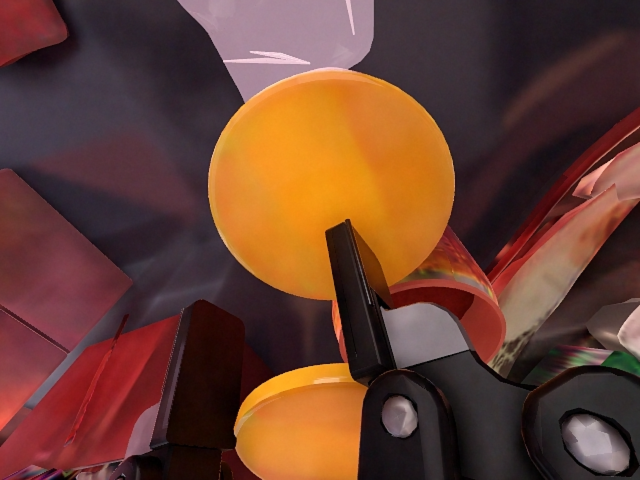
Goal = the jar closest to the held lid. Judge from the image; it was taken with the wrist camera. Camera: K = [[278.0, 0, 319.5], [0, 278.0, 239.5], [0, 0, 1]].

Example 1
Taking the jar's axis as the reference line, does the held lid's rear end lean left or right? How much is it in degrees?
1° left

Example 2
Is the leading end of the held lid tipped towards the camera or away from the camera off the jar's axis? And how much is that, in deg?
3° away

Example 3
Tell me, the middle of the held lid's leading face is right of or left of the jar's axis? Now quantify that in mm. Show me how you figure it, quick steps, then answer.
Leading end at [350, 438], jar at [419, 344]
Gap along the axis ≈ 31.7 mm
Pushed straight on, it lands at [345, 345]
Its miss has a component of 73.6 px left
Scale that way ≈ 2.63 px/mm
Offset = 73.6 / 2.63 = 28.0 mm
Answer: 28.0 mm left

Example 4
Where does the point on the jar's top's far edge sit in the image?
[423, 389]

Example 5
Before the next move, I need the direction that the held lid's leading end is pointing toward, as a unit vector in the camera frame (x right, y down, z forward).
[0.06, -0.48, 0.87]

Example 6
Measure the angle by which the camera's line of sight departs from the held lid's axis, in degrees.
64

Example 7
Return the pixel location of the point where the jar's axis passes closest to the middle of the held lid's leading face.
[450, 438]
